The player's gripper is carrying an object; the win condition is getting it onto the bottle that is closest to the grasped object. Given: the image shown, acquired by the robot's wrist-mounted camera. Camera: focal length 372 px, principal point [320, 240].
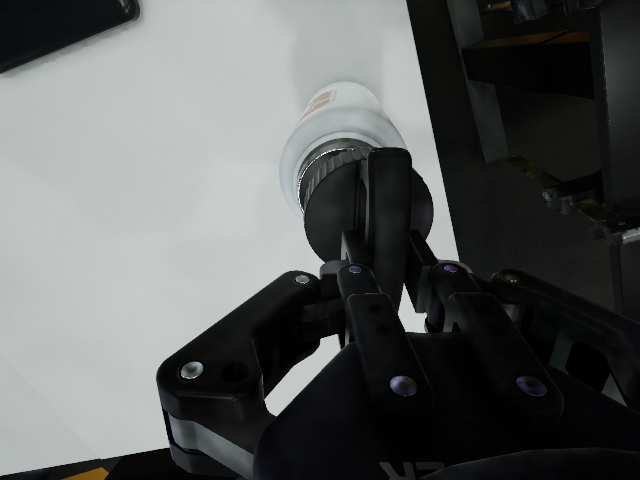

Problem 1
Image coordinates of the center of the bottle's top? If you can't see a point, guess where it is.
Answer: [344, 194]

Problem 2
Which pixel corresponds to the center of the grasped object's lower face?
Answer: [363, 204]

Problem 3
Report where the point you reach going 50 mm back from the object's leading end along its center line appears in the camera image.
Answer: [378, 248]

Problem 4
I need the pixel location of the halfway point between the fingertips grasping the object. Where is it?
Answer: [379, 248]

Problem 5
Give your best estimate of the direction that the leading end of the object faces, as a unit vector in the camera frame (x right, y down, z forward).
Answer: [-0.04, -0.49, 0.87]

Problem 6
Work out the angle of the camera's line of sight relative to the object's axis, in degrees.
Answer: 26°

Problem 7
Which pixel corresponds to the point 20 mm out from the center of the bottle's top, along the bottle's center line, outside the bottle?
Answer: [344, 207]

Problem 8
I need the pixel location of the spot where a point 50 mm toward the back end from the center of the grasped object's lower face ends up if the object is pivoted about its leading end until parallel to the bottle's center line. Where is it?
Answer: [368, 245]

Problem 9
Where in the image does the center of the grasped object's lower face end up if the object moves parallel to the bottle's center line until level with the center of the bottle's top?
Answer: [362, 198]

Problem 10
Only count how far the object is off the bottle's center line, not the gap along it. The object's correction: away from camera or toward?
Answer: Toward the camera.

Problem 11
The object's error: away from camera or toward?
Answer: Away from the camera.

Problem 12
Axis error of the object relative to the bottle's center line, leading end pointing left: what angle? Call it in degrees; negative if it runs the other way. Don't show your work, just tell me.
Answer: 6

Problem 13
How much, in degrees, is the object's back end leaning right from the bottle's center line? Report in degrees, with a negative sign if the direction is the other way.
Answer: 6

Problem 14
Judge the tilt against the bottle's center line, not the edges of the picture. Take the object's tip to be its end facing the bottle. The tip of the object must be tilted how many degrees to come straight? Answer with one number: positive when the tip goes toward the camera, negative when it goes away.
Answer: -2°

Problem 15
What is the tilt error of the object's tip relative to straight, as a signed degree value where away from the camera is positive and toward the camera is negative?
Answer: -2°

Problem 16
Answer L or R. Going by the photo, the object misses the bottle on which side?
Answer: R

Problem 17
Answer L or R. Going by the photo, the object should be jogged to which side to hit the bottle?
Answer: L
